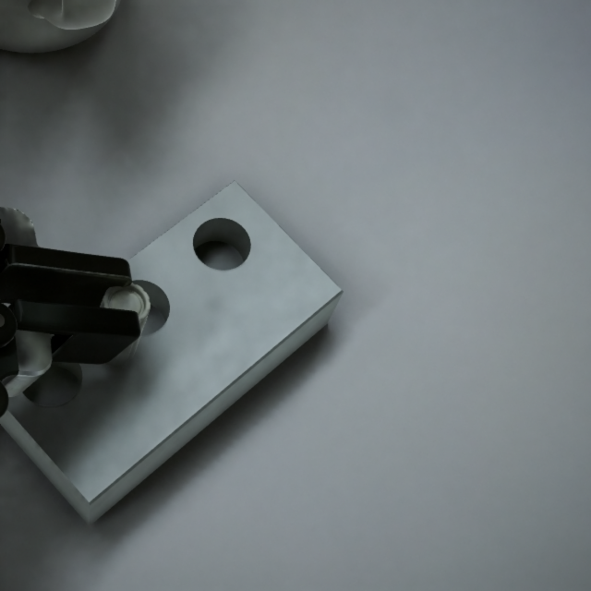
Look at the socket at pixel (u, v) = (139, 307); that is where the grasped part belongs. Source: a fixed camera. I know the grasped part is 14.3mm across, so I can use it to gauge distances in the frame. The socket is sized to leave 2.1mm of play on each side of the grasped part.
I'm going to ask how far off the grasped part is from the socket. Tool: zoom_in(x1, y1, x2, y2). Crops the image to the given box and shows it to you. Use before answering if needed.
zoom_in(10, 270, 220, 480)
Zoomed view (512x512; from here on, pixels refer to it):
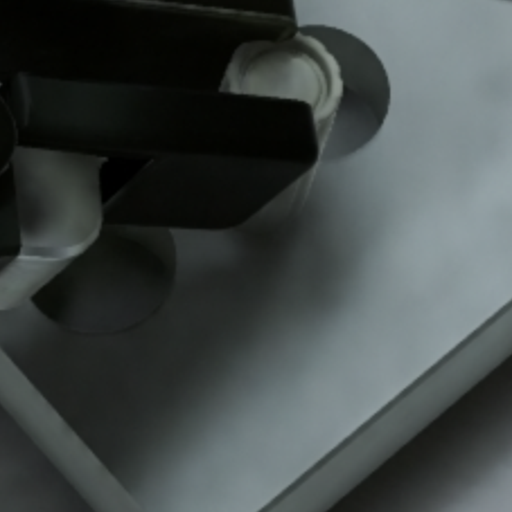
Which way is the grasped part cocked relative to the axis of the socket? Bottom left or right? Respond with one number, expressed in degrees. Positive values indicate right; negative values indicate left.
-6
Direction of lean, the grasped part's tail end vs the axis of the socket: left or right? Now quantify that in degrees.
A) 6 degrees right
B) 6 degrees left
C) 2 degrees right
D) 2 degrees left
A
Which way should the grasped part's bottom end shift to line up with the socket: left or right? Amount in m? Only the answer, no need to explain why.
0.007 m right
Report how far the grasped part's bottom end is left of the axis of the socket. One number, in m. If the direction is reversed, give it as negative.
+0.007
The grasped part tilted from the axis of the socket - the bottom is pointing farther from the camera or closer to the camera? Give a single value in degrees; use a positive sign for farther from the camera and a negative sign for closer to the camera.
-5
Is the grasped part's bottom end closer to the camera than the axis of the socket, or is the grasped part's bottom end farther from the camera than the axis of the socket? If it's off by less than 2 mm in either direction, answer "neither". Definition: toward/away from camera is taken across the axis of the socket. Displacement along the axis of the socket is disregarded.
closer
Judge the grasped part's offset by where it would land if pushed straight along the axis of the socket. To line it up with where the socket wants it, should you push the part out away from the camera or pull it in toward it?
Push out
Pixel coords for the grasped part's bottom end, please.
(250, 181)
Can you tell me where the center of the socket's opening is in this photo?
(315, 92)
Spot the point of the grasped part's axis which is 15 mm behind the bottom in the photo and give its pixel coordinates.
(268, 128)
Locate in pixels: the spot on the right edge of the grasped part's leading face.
(308, 188)
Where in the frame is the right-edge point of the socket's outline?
(390, 98)
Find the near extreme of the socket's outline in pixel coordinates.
(310, 160)
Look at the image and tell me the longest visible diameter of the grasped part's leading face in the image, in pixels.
118
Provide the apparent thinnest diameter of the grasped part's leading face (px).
104
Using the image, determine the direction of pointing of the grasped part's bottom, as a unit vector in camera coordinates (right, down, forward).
[-0.28, 0.45, 0.85]
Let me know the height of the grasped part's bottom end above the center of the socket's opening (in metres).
0.001
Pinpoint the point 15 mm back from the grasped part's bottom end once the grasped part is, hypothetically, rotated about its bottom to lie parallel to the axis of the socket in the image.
(253, 135)
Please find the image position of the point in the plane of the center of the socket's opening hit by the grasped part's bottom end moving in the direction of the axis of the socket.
(250, 184)
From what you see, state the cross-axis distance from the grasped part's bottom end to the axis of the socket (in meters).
0.015
